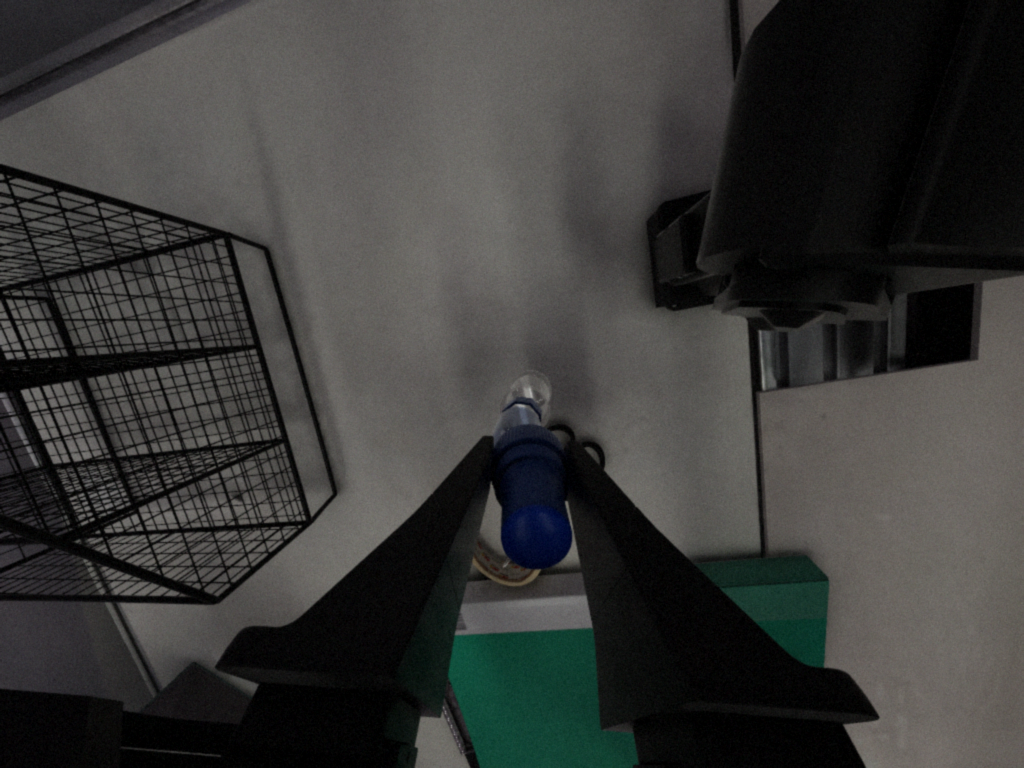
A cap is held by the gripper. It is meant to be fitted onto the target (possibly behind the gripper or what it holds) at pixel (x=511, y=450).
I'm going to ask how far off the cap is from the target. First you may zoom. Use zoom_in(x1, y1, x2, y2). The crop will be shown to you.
zoom_in(450, 360, 640, 550)
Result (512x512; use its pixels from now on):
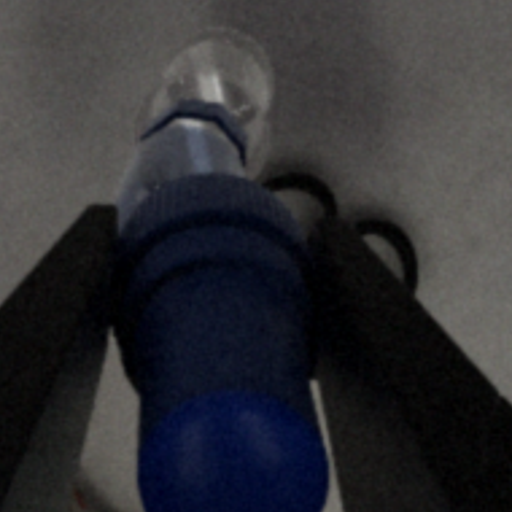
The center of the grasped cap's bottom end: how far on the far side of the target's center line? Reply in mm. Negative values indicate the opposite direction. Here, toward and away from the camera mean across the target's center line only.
-2.5
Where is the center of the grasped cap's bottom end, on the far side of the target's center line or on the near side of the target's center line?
near side
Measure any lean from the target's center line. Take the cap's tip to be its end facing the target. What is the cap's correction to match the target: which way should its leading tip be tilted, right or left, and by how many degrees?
Right, 7 degrees
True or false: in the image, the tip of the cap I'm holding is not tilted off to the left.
False
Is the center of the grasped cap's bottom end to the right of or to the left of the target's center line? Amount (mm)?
7.2 mm right
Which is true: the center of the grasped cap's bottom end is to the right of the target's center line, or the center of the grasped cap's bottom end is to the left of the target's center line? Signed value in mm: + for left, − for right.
-7.2
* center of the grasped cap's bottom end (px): (211, 263)
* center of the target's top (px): (165, 244)
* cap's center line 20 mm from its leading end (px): (218, 337)
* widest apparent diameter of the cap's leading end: 193 px
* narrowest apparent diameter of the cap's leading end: 178 px
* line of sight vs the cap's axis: 26 degrees
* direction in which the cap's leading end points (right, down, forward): [0.01, -0.20, 0.98]
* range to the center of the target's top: 12.8 cm
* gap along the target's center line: 7.4 mm
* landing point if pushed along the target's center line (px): (214, 242)
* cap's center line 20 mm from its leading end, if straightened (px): (198, 337)
